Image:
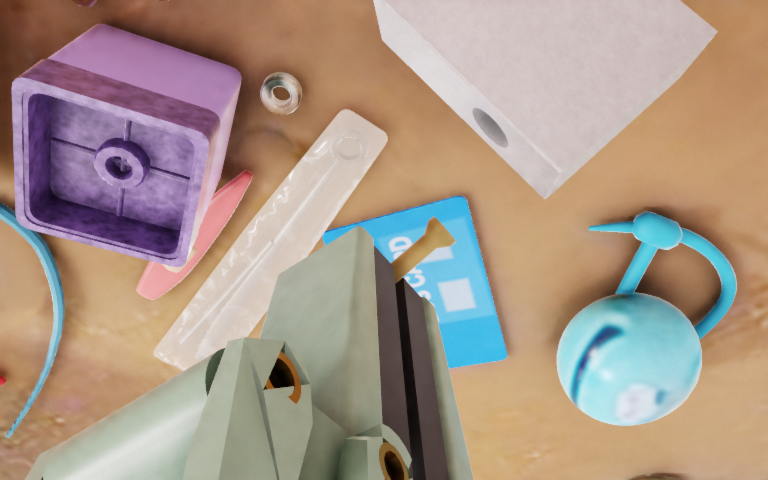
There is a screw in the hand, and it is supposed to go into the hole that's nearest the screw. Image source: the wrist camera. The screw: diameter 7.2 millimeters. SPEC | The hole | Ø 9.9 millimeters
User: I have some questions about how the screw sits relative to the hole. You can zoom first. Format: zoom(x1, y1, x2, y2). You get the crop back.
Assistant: zoom(360, 100, 630, 370)
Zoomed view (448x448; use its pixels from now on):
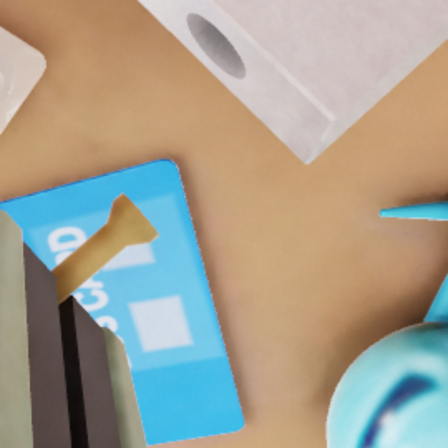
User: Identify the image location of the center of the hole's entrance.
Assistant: (215, 46)
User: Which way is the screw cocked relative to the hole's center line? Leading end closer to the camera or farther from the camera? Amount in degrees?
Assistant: Closer, 3°
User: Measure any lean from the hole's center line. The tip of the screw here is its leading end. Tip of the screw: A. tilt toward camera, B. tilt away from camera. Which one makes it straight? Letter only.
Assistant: B
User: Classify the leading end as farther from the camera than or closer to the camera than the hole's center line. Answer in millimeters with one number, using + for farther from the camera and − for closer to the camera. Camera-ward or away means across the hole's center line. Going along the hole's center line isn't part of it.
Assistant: 11.7
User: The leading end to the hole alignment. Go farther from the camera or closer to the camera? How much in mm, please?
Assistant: Closer, 11.7 mm
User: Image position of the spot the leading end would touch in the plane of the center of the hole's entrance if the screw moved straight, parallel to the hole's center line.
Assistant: (244, 120)
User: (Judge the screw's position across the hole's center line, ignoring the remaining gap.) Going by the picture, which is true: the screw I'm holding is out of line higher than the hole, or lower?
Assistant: lower
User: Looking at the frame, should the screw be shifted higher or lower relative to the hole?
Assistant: Higher
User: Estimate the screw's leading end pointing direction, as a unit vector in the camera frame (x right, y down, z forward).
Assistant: [0.76, -0.65, -0.02]
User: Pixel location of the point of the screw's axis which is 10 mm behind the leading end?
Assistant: (81, 265)
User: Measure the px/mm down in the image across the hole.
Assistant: 8.6
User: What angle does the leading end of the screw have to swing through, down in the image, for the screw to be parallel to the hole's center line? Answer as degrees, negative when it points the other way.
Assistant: -1
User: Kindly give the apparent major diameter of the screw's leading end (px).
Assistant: 57 px
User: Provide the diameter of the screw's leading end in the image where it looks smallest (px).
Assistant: 4 px
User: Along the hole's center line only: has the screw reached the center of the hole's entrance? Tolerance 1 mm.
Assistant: No
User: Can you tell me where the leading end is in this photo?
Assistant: (140, 214)
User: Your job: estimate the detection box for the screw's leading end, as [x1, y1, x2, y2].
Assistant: [122, 192, 159, 235]
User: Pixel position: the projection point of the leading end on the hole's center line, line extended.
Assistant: (100, 149)
